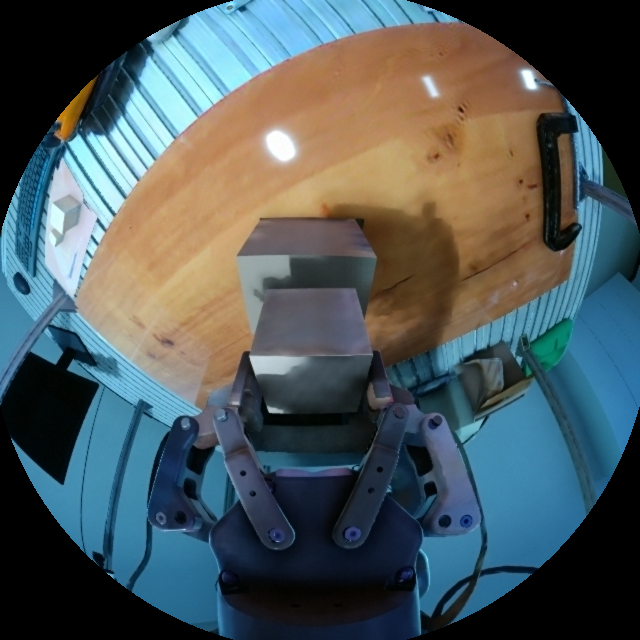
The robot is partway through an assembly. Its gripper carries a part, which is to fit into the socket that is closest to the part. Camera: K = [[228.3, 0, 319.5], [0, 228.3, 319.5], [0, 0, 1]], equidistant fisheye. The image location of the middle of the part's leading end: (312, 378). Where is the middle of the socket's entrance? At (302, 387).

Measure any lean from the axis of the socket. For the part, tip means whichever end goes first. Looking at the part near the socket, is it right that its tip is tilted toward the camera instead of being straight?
Yes
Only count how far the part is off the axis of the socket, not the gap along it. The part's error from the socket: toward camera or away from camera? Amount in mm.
Away from camera, 6.3 mm.
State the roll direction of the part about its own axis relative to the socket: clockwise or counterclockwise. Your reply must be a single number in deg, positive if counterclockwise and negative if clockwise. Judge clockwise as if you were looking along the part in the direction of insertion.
0
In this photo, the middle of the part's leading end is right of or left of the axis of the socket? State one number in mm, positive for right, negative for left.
7.6
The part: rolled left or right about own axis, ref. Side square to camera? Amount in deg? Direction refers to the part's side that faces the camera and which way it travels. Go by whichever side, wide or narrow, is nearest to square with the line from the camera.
Left, 1°
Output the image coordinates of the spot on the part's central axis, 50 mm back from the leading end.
(311, 327)
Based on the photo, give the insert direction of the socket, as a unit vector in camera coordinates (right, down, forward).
[-0.01, 0.75, 0.66]
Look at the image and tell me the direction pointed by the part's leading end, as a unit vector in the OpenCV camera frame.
[-0.01, 0.77, 0.64]
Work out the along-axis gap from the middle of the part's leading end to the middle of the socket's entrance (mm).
1.3 mm
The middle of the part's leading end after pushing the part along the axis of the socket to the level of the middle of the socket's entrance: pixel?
(312, 379)
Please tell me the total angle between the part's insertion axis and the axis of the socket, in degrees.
2°
